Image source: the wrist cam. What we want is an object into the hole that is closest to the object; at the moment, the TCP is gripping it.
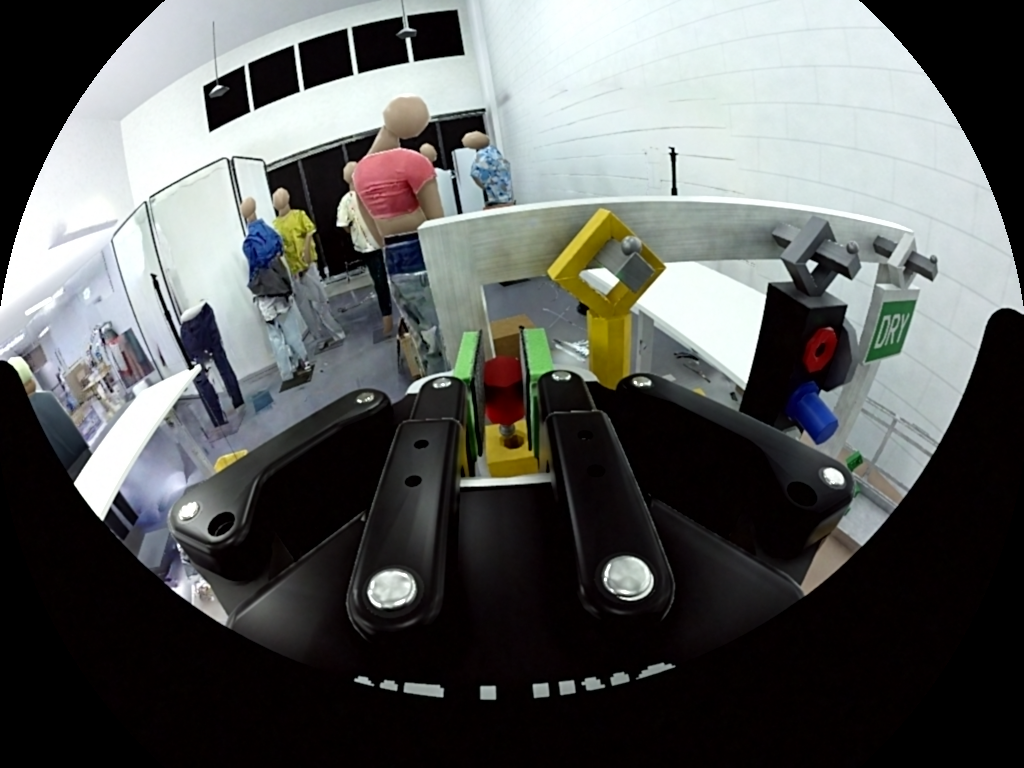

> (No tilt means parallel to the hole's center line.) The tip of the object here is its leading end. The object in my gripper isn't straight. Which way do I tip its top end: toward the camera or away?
Away from the camera.

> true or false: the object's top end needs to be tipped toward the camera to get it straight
false

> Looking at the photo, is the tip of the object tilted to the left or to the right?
To the left.

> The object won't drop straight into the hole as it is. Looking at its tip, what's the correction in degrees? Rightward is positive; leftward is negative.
+4°
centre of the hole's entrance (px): [513, 439]
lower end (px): [507, 435]
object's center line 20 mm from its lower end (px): [505, 404]
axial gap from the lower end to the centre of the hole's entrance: 2.8 mm
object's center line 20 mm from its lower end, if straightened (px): [500, 398]
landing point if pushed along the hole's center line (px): [508, 440]
